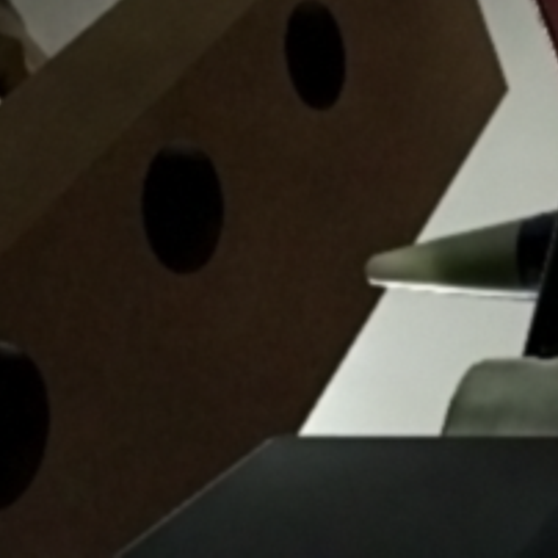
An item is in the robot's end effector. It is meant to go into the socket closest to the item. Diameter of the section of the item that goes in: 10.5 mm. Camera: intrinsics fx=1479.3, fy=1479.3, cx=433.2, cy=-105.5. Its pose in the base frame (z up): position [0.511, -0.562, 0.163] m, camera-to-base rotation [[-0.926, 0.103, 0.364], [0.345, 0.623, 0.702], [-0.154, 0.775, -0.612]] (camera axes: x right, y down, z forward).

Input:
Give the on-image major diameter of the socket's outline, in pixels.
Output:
135 px

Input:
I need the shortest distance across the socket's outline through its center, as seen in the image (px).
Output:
81 px

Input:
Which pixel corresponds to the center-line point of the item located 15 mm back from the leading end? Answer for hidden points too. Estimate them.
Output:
[498, 261]

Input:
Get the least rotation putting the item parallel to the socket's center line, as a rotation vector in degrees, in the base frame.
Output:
[0, 0, 0]

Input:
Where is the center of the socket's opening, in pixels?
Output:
[184, 206]

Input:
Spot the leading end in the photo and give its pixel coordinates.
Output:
[370, 270]

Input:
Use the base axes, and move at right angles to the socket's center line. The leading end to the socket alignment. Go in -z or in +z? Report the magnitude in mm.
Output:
-z, 11.7 mm

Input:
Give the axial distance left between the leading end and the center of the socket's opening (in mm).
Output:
30.3 mm

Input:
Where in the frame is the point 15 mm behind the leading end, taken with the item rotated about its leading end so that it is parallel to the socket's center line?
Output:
[498, 261]

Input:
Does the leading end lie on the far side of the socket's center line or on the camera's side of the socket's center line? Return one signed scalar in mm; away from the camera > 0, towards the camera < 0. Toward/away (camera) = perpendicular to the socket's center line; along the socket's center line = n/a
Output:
-8.3

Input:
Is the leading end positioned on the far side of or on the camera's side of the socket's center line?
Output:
Camera's side

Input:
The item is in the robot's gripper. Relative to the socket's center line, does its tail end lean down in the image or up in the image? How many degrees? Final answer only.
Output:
0°

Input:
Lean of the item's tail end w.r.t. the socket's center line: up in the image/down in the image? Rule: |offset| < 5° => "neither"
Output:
neither

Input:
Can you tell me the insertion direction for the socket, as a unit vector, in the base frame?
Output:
[0.99, 0.11, 0.00]

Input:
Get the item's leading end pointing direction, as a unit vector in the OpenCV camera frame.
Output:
[-0.88, 0.17, 0.44]

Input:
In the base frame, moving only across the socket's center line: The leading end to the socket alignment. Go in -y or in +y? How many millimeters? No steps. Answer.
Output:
+y, 3.0 mm

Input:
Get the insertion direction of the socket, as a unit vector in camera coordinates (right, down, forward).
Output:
[-0.88, 0.17, 0.44]

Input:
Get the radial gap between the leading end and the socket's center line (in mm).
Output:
12.1 mm
